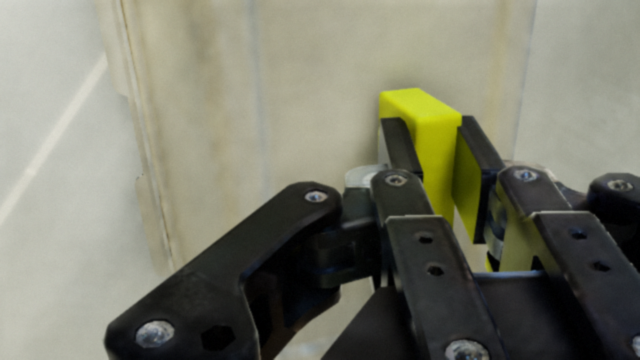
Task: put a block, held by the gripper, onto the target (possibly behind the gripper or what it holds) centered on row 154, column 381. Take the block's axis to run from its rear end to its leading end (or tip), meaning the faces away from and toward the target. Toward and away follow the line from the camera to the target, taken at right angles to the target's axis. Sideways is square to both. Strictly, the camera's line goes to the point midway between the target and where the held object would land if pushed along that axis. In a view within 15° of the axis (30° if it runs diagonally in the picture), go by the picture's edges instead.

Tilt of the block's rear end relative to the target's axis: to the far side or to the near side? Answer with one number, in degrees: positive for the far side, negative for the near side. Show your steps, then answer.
If it were straight, the block would be seen about 37° from end-on
It's seen about 34° from end-on
Its rear end leans 37 - 34 = 3° to the near side, so its leading end points to the far side
Answer: -3
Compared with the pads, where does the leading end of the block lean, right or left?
Left
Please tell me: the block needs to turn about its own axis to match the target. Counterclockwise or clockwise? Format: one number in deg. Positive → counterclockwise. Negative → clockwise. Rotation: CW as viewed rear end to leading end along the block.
1
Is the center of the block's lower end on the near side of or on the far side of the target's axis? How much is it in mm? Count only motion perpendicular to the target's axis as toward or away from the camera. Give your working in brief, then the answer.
Leading end at [395, 172], target at [381, 154]
Gap along the axis ≈ 5.3 mm
Pushed straight on, it lands at [389, 165]
Its miss has a component of 14.1 px to the far side
Scale that way ≈ 2.36 px/mm
Offset = 14.1 / 2.36 = 6.0 mm
Answer: Far side, 6.0 mm
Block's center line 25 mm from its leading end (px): [428, 204]
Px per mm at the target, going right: 2.9
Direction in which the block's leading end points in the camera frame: [-0.28, -0.40, 0.87]
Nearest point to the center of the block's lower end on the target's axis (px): [387, 160]
